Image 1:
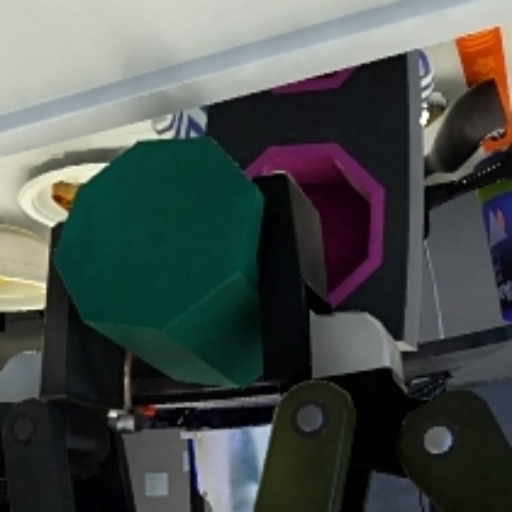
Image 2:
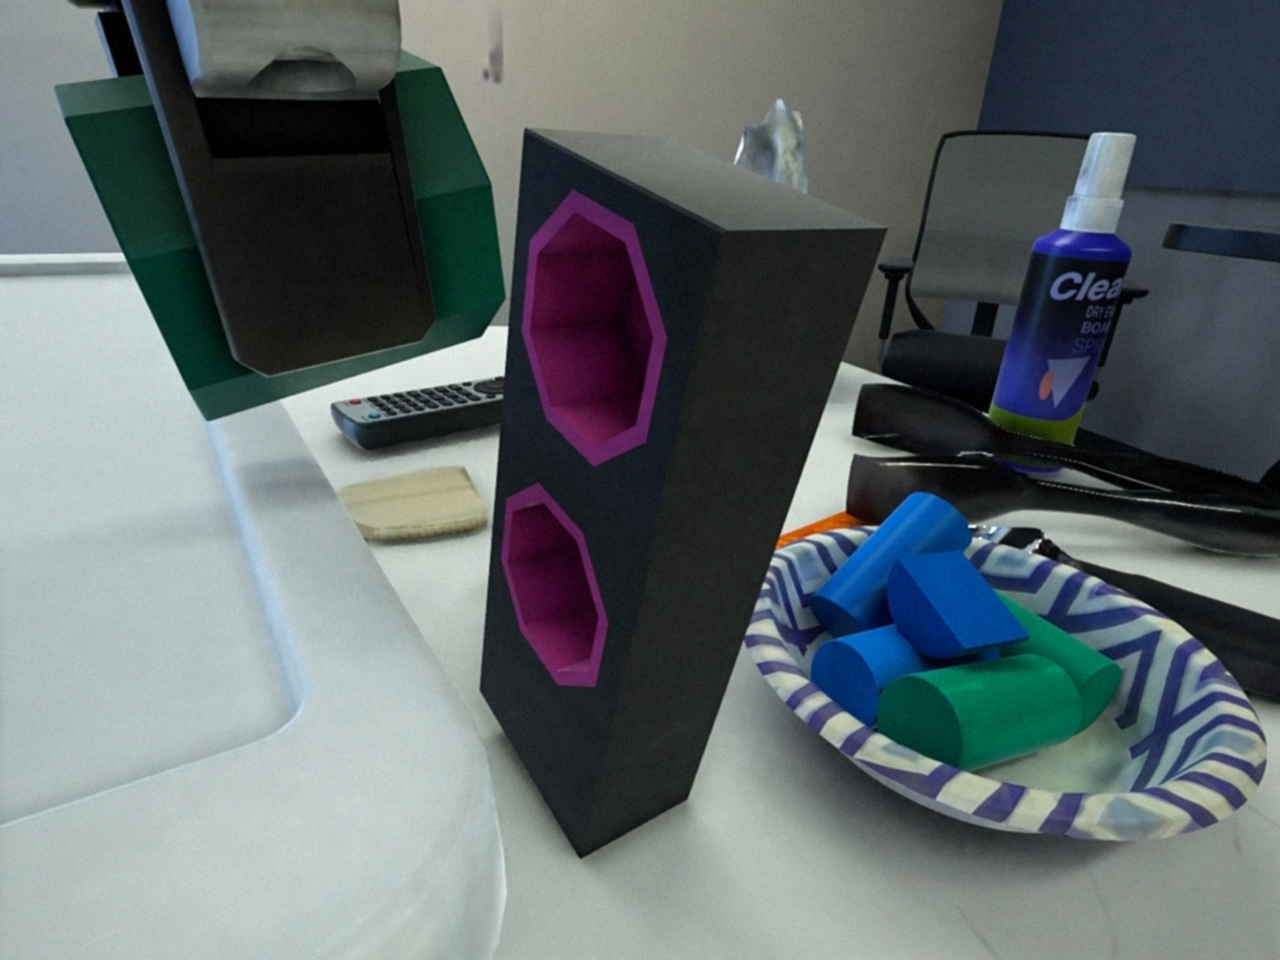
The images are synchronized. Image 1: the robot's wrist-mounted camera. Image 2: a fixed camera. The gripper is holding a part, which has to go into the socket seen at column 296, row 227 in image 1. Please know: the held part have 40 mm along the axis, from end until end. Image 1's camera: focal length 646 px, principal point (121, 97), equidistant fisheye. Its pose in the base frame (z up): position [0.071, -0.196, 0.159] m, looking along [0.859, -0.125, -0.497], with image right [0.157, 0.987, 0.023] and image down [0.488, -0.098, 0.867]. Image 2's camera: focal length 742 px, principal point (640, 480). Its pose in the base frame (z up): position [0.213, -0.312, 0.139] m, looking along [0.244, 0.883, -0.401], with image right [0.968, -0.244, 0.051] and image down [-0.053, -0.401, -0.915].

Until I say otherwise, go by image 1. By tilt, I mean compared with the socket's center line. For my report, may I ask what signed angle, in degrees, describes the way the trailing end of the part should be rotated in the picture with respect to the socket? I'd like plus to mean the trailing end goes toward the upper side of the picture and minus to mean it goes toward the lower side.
-12°
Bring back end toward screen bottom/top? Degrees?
Toward screen bottom, 12°
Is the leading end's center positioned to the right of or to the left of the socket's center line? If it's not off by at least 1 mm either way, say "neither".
left
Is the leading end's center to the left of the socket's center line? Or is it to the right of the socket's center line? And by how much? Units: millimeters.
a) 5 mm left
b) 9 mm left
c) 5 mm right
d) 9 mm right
b
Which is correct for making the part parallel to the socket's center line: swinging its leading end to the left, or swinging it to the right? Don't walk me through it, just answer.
right
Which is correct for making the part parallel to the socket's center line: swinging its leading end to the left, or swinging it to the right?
right
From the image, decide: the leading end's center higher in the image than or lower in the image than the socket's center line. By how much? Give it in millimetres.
25 mm lower
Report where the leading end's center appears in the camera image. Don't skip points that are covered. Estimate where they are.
(227, 305)
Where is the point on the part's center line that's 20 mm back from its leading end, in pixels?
(192, 270)
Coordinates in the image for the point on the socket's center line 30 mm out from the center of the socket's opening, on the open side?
(260, 195)
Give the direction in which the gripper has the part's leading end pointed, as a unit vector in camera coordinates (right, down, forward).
[0.47, 0.60, 0.65]
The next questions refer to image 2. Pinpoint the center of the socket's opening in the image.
(583, 334)
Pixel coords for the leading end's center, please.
(443, 200)
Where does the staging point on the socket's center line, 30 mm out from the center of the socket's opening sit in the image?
(431, 350)
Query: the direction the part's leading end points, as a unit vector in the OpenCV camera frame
[0.83, -0.37, 0.43]
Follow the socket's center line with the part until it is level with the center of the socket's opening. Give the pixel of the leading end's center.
(618, 202)
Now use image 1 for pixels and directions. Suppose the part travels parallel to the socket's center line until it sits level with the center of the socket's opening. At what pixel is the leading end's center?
(270, 321)
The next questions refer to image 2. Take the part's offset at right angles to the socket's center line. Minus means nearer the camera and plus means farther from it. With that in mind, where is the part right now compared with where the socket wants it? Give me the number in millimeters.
-14 mm
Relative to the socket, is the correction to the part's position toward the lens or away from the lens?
Away from the lens
